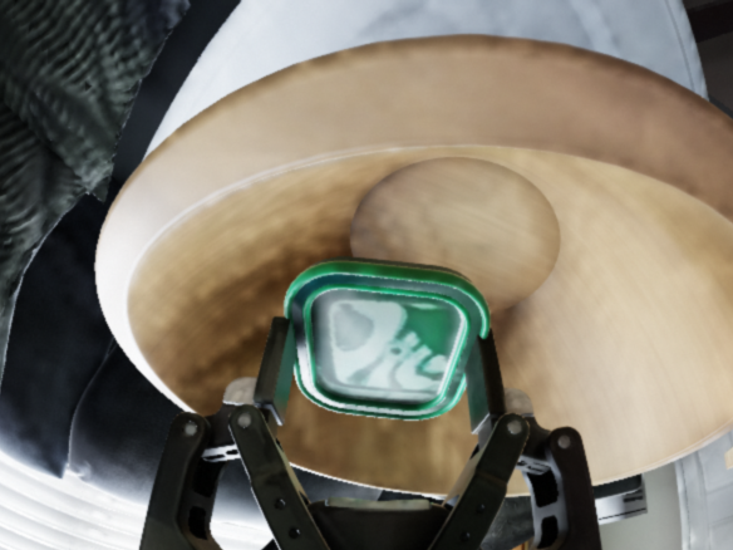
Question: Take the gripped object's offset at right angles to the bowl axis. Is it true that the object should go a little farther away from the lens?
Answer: Yes
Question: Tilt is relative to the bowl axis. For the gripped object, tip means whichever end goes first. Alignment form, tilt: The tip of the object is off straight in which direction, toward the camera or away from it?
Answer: The tip is off straight by 11.5° away from the camera.
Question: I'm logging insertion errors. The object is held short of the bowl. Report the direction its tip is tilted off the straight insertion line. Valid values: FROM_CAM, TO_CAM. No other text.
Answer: FROM_CAM
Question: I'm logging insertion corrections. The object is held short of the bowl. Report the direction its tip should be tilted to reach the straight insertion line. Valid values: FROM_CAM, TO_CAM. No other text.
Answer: TO_CAM
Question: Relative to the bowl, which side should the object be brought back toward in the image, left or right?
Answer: Right
